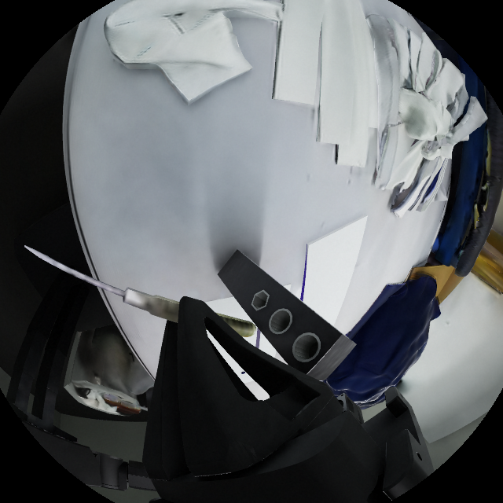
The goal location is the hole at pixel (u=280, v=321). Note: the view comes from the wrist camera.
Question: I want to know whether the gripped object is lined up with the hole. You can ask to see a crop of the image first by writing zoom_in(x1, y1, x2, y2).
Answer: zoom_in(210, 270, 320, 380)
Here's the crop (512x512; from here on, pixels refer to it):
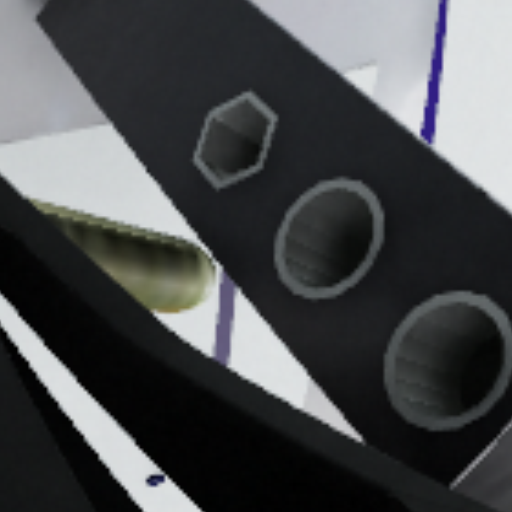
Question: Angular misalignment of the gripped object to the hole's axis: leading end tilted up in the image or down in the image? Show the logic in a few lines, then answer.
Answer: Leading end at [198, 280]
10 mm back along its center line: [153, 271]
If it were straight, that would be at [153, 261]
The difference has a component of 8.8 px down in the image
At about 7.03 px/mm, that's 8.8 / 7.03 = 1.3 mm
Its rear end leans asin(1.3 / 10) = 7° that way, so its leading end points up in the image
Final answer: Up
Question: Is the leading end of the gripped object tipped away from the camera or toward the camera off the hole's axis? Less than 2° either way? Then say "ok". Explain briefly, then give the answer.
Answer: If it were straight, the gripped object would be seen about 43° from end-on
It's seen about 39° from end-on
Its rear end leans 43 - 39 = 4° toward the camera, so its leading end points away from the camera
Final answer: Away
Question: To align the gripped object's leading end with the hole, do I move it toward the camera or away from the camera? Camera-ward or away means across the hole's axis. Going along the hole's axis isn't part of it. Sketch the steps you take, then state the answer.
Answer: Leading end at [198, 280], hole at [327, 237]
Gap along the axis ≈ 5.9 mm
Pushed straight in, it lands at [222, 290]
Its miss has a component of 72.4 px away from the camera
Scale that way ≈ 5.23 px/mm
Offset = 72.4 / 5.23 = 13.8 mm
Final answer: Toward
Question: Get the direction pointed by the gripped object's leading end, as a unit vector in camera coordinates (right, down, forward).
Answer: [0.63, 0.41, 0.66]
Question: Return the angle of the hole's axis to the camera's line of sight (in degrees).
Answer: 37°
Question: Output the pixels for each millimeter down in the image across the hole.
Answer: 6.9
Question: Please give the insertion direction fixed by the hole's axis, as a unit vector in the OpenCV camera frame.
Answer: [0.63, 0.53, 0.57]
